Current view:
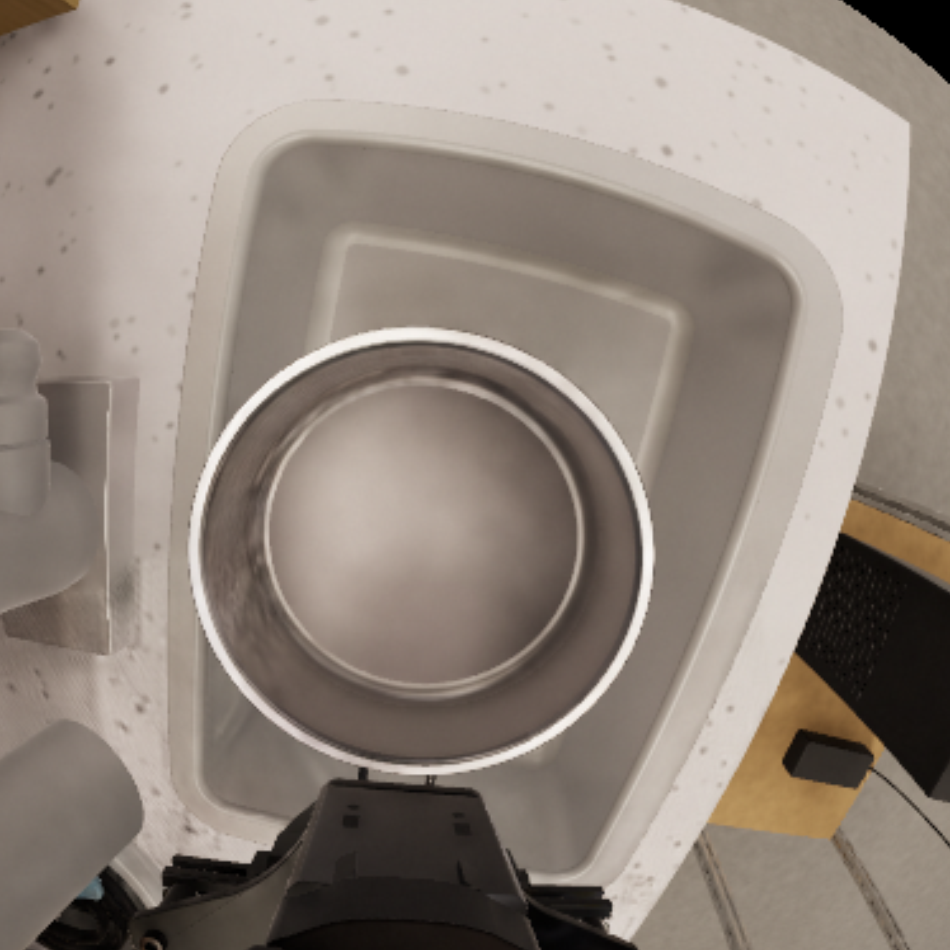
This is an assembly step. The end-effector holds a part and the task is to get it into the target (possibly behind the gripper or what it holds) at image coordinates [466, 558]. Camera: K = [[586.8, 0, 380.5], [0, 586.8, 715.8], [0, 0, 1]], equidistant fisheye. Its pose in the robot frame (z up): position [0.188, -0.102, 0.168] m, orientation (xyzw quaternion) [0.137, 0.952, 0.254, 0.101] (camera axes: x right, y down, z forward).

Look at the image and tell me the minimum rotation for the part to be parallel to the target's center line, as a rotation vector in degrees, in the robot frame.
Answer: [-1, 2, 0]

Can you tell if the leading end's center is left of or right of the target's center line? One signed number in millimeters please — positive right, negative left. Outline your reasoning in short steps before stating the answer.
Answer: Leading end at (422, 542), target at (466, 558)
Gap along the axis ≈ 23.7 mm
Pushed straight in, it lands at (427, 522)
Its miss has a component of 40.4 px left
Scale that way ≈ 3.49 px/mm
Offset = 40.4 / 3.49 = 11.6 mm
Answer: -11.6

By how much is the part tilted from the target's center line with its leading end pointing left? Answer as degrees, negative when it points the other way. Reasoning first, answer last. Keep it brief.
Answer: Leading end at (422, 542)
20 mm back along its center line: (420, 561)
If it were straight, that would be at (417, 564)
The difference has a component of 2.9 px right
At about 4.66 px/mm, that's 2.9 / 4.66 = 0.6 mm
Its tail end leans asin(0.6 / 20) = 2° that way, so its leading end points left
Answer: +2

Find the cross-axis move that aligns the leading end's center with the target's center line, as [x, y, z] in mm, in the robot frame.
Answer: [-7.8, 13.3, 0.0]

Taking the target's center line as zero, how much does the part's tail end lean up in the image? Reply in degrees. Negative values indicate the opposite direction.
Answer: +2

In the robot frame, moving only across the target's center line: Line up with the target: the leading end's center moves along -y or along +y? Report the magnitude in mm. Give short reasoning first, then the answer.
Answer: Move right ≈ 11.6 mm, along [-0.95, 0.31, 0.00]
Move down in the image ≈ 10.2 mm, along [0.31, 0.95, 0.00]
y: 11.6 × 0.31 + 10.2 × 0.95 = 13.3 mm
Answer: 13.3 mm +y

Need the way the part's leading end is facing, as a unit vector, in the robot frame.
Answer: [0.04, 0.02, -1.00]

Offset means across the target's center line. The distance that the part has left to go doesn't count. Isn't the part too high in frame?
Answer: Yes

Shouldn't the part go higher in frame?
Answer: No

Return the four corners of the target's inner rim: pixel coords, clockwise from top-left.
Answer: (264, 134), (810, 272), (578, 886), (197, 805)

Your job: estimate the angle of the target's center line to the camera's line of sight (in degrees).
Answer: 15

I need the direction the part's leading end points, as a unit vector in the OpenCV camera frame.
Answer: [0.09, -0.49, 0.87]
